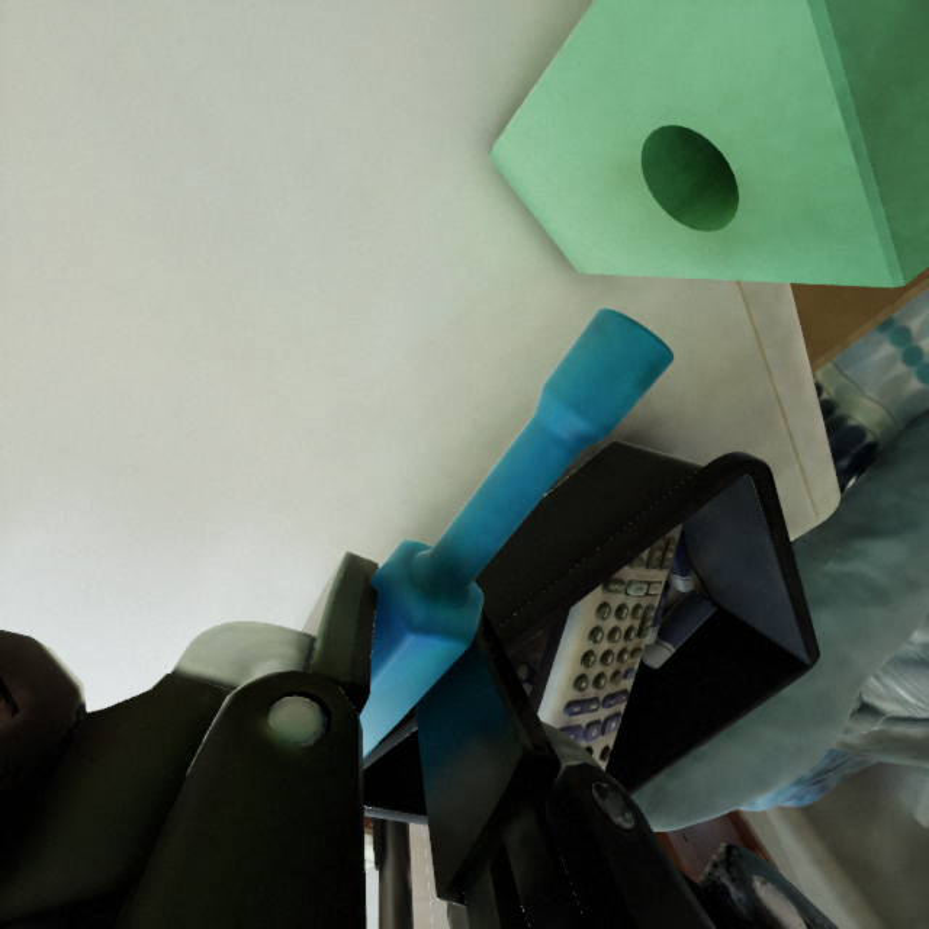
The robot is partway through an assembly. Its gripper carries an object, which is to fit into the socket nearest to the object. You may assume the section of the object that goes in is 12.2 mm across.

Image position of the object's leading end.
(636, 332)
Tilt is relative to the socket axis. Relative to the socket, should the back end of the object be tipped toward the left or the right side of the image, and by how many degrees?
Toward the left side, 8.1 degrees
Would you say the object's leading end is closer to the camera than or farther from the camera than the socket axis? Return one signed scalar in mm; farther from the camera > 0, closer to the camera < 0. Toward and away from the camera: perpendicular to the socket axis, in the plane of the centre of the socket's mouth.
-2.4
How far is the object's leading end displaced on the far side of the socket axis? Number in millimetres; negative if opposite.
-2.4
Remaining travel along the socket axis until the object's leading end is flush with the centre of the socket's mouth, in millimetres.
16.7 mm
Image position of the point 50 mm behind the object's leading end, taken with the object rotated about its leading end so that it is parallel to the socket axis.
(406, 558)
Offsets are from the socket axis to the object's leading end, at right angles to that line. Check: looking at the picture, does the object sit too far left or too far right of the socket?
Too far right
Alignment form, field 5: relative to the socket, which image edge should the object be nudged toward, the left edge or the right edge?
Left edge
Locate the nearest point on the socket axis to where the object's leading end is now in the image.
(586, 290)
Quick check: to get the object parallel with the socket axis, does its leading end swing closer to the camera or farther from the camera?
Farther
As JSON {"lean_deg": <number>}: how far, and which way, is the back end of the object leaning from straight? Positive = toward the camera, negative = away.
{"lean_deg": -3.4}
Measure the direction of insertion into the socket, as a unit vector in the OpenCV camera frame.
[0.67, -0.69, -0.28]
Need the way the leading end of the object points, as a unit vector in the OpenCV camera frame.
[0.55, -0.76, -0.33]
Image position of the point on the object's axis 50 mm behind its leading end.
(441, 575)
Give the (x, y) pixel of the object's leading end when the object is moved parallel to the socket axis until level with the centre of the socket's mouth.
(746, 225)
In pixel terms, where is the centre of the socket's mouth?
(686, 183)
